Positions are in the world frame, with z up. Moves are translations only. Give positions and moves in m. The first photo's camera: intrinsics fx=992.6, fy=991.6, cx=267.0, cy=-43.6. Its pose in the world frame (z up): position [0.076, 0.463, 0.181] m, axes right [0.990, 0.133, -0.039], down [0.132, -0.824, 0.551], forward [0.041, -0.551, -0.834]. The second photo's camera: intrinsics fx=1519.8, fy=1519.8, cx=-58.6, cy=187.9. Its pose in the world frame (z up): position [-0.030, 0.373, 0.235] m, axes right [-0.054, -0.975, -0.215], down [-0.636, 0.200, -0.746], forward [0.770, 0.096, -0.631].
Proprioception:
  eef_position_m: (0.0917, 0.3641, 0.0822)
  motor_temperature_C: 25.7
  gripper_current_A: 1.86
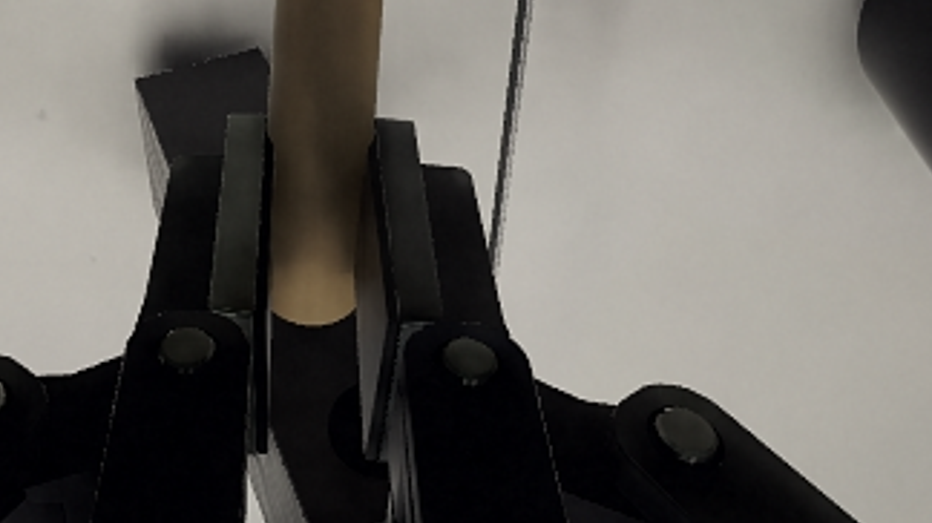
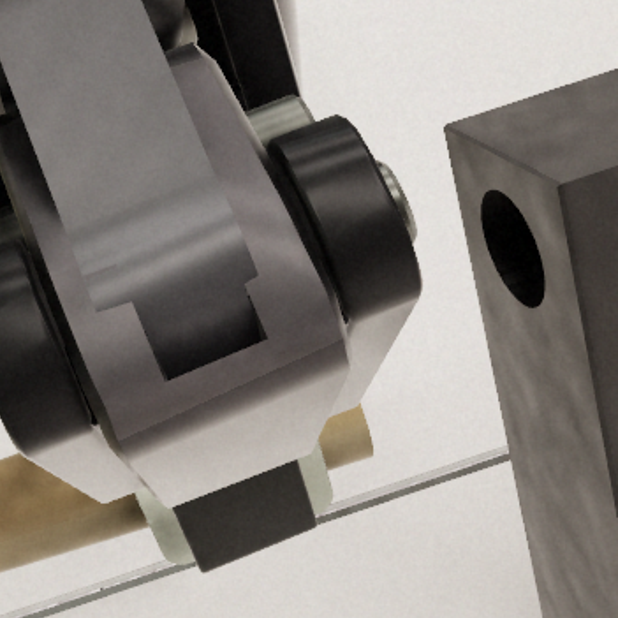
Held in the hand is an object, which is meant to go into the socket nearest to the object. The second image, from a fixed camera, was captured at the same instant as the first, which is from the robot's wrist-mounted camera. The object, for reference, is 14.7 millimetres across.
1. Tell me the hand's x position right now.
0.0917
